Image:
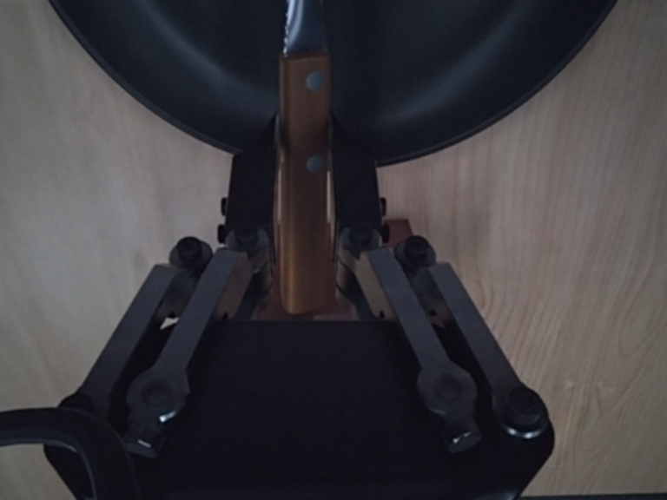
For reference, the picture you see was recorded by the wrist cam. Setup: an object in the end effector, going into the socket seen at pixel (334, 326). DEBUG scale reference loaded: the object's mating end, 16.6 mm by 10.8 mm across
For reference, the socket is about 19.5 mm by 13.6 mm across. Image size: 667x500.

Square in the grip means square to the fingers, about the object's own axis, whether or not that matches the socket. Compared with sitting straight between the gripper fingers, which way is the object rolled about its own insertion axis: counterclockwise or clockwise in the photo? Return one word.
counterclockwise
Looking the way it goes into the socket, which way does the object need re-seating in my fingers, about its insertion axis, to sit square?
Clockwise
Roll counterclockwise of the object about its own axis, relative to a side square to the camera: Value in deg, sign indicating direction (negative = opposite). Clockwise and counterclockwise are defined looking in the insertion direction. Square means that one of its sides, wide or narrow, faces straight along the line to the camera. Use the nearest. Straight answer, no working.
22
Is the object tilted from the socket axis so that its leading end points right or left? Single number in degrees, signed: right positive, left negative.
0
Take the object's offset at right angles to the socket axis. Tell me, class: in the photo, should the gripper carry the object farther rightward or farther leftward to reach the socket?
It should carry it farther rightward.
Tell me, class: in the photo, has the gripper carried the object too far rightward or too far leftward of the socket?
It has carried it too far leftward.
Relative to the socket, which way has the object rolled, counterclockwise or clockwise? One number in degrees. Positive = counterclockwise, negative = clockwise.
18
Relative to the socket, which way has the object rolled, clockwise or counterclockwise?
counterclockwise
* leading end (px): [303, 303]
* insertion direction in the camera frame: [-0.02, 0.79, 0.61]
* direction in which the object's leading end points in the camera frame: [-0.03, 0.79, 0.61]
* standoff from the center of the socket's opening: 11.9 mm
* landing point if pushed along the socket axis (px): [303, 325]
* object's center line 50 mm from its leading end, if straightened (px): [302, 192]
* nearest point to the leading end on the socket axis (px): [335, 303]
